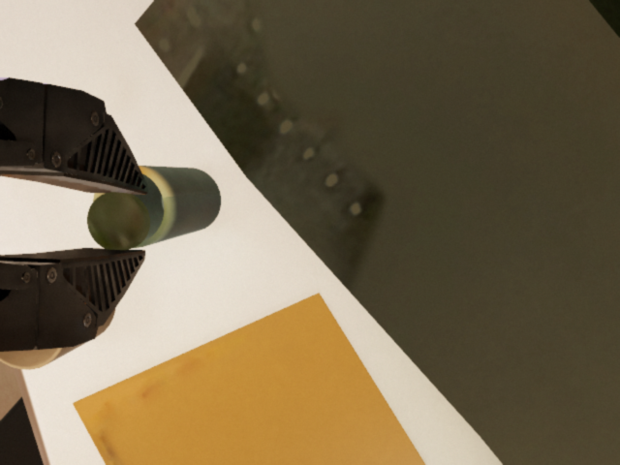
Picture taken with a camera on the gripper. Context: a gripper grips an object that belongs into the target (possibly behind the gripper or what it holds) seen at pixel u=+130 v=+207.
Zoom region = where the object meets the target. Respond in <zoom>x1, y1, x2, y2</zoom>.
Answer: <zoom>60, 130, 230, 300</zoom>
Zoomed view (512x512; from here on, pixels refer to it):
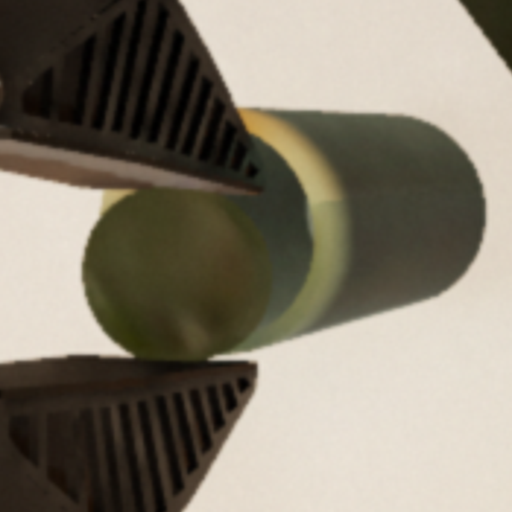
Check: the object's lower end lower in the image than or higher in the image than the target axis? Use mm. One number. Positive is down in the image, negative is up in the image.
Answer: 5.6
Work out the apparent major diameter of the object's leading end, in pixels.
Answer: 176 px
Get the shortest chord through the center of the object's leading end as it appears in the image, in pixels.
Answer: 163 px
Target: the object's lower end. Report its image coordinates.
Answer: (189, 273)
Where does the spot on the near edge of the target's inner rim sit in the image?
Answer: (313, 217)
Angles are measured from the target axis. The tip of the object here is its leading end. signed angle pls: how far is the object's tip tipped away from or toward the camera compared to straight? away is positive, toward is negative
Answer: +4°
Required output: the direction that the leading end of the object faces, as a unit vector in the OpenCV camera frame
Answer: [0.10, -0.11, 0.99]
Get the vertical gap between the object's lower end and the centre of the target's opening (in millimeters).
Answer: 4.4 mm
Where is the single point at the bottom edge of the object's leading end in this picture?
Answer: (205, 358)
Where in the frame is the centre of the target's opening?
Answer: (212, 231)
